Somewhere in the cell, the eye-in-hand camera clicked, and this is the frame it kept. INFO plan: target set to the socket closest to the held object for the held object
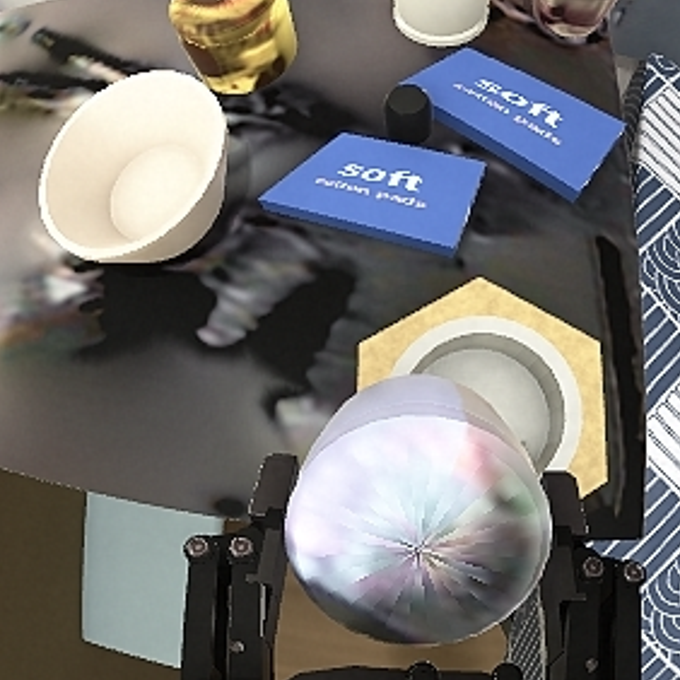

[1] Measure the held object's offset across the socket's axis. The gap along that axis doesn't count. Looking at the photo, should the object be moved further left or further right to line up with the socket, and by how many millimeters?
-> Further right, 24 mm
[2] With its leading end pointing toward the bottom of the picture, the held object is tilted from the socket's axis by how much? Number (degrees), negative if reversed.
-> -20
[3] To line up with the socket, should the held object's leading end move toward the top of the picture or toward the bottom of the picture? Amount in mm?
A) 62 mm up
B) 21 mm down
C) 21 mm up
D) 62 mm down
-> C
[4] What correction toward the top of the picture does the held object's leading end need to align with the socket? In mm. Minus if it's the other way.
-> 21
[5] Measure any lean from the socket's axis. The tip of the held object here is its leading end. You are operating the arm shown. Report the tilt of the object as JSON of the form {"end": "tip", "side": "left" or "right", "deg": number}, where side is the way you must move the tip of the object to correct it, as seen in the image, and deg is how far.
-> {"end": "tip", "side": "right", "deg": 2}
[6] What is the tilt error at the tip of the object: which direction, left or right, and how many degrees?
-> Left, 2°
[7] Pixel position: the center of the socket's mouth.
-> (483, 414)
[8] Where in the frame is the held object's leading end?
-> (416, 471)
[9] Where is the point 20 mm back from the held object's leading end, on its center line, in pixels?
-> (417, 497)
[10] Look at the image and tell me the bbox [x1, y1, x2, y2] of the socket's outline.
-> [399, 333, 564, 497]
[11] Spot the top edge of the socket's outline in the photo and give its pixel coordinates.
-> (481, 332)
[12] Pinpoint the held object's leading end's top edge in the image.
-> (417, 373)
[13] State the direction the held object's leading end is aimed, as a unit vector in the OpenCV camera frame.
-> [-0.02, -0.03, 1.00]
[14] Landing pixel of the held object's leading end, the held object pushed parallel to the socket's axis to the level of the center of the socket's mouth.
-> (419, 470)
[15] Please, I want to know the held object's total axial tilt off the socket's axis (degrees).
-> 20 deg
